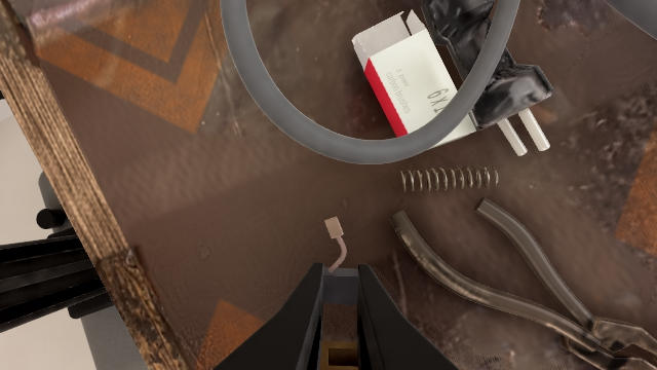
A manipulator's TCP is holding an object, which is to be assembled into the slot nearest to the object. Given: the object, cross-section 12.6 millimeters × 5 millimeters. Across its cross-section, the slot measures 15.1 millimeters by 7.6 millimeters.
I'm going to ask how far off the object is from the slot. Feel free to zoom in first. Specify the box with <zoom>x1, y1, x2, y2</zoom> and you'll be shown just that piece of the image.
<zoom>230, 120, 480, 370</zoom>
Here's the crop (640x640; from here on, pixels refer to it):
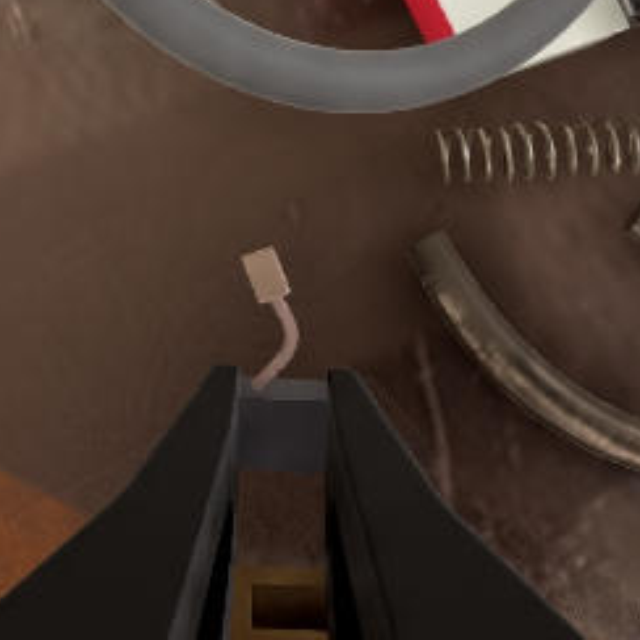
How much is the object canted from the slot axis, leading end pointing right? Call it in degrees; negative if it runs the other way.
1
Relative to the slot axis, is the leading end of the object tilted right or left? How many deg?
1° right
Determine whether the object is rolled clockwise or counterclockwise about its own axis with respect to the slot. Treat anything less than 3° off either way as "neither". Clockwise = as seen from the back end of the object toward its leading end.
Clockwise
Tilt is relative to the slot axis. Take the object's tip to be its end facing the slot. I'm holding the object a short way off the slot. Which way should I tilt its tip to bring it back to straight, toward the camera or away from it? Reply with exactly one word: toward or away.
away
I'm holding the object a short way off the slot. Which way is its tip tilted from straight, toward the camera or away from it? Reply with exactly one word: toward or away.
toward
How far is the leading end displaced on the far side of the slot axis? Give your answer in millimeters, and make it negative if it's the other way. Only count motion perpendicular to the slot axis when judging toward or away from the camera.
-2
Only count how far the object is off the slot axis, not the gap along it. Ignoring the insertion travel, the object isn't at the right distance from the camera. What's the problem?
It's too close to the camera.
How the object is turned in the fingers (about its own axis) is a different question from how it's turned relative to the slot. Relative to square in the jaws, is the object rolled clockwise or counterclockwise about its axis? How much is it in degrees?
6° clockwise
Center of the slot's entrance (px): (305, 607)
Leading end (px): (282, 461)
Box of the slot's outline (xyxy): [248, 583, 363, 632]
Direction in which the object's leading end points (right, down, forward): [0.02, 0.96, 0.29]
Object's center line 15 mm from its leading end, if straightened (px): (283, 356)
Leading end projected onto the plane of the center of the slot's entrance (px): (281, 617)
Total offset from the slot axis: 4 mm
